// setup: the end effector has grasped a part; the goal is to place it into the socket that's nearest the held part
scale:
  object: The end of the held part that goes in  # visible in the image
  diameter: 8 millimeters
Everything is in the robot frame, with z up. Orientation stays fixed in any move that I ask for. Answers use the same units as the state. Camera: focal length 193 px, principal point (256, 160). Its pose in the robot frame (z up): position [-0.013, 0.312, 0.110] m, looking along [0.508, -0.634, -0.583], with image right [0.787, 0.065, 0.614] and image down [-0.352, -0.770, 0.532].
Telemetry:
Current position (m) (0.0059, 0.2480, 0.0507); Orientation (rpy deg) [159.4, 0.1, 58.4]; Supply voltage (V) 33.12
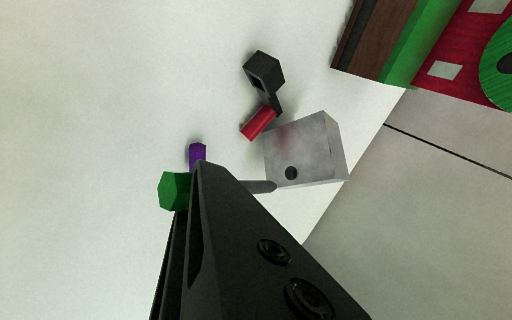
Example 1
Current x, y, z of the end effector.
(0.0059, 0.2480, 0.0507)

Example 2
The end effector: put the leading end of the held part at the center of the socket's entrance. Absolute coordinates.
(0.0316, 0.2403, 0.0429)

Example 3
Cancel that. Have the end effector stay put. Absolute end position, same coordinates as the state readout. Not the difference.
(0.0059, 0.2480, 0.0507)

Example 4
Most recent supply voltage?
33.12 V
